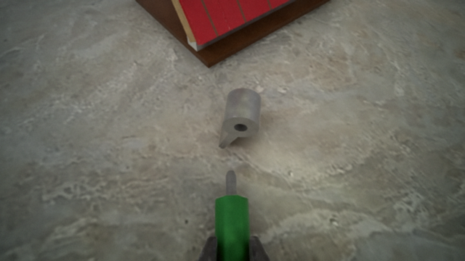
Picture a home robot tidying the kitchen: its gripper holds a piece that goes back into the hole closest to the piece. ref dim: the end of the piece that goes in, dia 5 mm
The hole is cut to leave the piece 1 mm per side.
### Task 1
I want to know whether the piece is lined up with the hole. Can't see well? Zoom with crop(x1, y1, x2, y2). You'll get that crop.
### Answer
crop(140, 80, 310, 250)
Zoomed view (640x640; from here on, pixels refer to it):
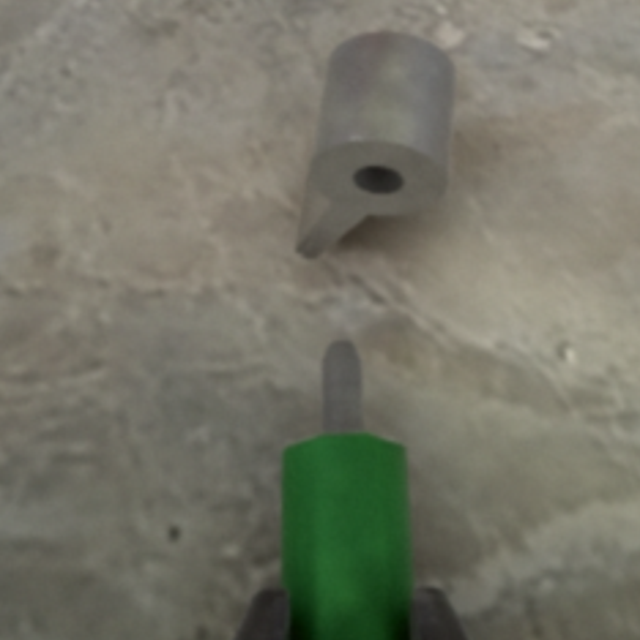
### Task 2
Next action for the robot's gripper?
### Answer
Swing the piece's tail end 8° left, pivoting on its leading end. Shift the piece 2.1 mm right. Then slide it straight in.
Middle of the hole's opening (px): x=378, y=180
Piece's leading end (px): x=341, y=343
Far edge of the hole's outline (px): x=376, y=193
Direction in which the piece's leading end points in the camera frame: [-0.03, -0.85, 0.53]
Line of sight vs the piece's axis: 67°
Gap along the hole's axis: 24.3 mm
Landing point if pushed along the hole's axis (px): x=362, y=180
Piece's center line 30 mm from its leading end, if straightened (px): x=306, y=604
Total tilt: 8°
